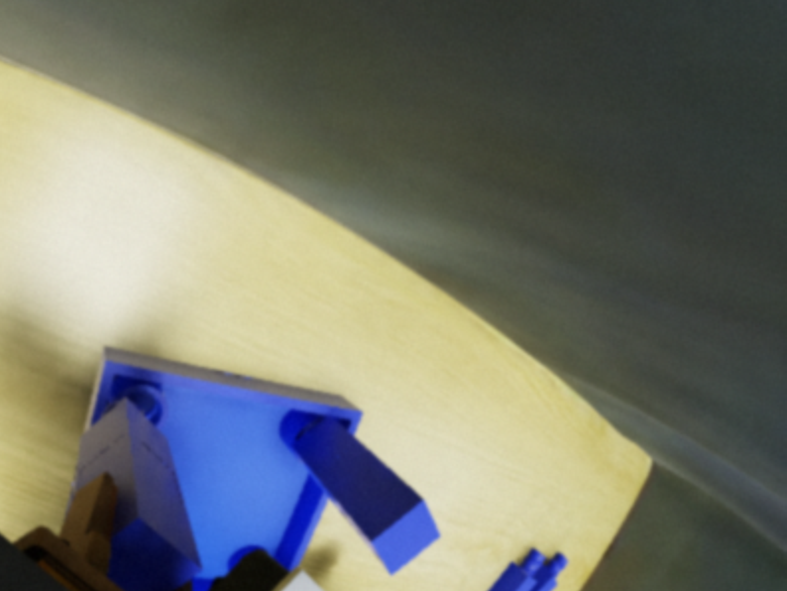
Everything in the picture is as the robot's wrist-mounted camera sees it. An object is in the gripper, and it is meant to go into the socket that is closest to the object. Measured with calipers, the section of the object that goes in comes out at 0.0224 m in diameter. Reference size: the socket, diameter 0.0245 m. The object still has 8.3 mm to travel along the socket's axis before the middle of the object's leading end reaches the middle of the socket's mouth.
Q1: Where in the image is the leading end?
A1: (122, 417)
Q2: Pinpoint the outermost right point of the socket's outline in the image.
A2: (162, 407)
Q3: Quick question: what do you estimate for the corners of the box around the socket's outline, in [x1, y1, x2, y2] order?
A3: [117, 390, 162, 432]
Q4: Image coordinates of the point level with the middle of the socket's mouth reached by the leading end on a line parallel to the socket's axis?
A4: (121, 411)
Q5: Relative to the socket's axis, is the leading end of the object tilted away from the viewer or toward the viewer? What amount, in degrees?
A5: 0 degrees
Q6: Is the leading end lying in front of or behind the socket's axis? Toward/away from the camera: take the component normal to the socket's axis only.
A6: In front
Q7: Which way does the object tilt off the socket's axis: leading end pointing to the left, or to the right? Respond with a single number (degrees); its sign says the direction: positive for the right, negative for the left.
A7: 2
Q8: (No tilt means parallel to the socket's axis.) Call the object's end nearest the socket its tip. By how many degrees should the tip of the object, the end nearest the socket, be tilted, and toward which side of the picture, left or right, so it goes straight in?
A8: 2° to the left
